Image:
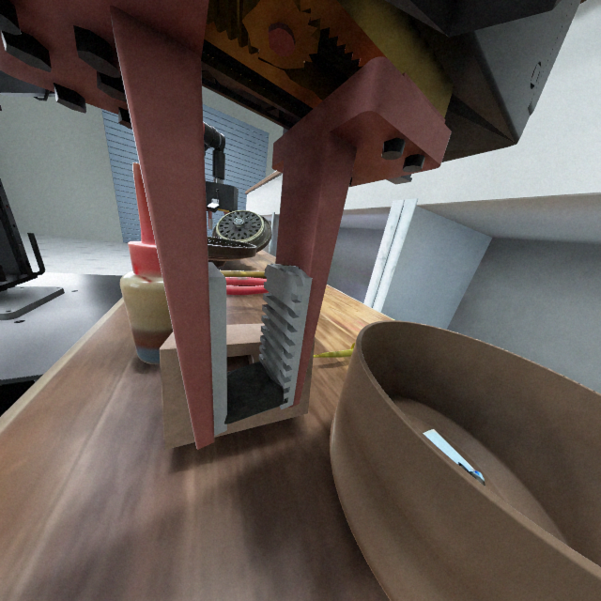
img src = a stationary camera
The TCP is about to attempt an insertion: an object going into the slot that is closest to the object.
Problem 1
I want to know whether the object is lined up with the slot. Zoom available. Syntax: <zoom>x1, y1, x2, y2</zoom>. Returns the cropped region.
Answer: <zoom>180, 310, 310, 440</zoom>
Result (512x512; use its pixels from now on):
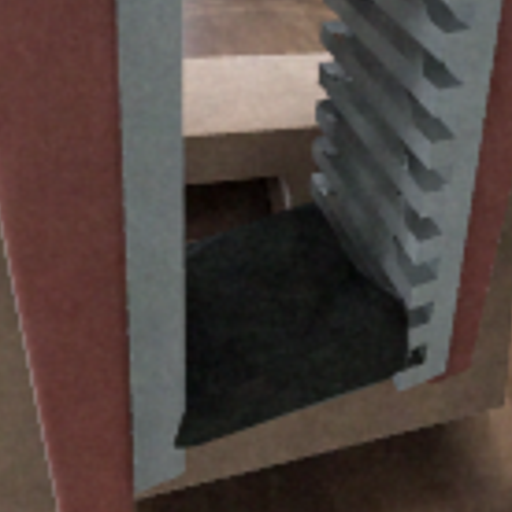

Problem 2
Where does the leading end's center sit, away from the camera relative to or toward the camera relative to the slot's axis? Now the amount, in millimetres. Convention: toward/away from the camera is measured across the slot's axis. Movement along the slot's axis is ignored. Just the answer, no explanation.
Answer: toward, 2 mm

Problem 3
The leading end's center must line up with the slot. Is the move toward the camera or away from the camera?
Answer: away

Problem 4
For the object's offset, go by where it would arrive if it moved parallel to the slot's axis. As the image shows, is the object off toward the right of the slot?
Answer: Yes

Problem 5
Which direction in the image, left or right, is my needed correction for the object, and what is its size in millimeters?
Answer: Left, 3 mm

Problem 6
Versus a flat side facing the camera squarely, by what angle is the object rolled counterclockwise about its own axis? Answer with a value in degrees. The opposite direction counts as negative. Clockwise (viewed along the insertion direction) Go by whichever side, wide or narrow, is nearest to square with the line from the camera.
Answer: -15.3

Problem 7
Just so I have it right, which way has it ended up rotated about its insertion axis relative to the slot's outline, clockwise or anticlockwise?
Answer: Anticlockwise

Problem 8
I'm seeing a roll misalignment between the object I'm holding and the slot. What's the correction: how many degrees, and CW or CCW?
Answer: 3.9° CW

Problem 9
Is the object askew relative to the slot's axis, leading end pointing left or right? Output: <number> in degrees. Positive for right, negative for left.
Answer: -6.5

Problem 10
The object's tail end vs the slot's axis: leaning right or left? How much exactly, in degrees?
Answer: right, 6.5°
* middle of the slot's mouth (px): (206, 210)
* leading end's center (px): (238, 240)
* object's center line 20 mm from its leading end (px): (293, 378)
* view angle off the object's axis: 29.8°
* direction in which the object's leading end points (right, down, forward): [-0.48, -0.13, 0.87]
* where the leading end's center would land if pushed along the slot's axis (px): (231, 186)
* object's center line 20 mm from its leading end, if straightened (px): (259, 399)
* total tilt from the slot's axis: 6.8°
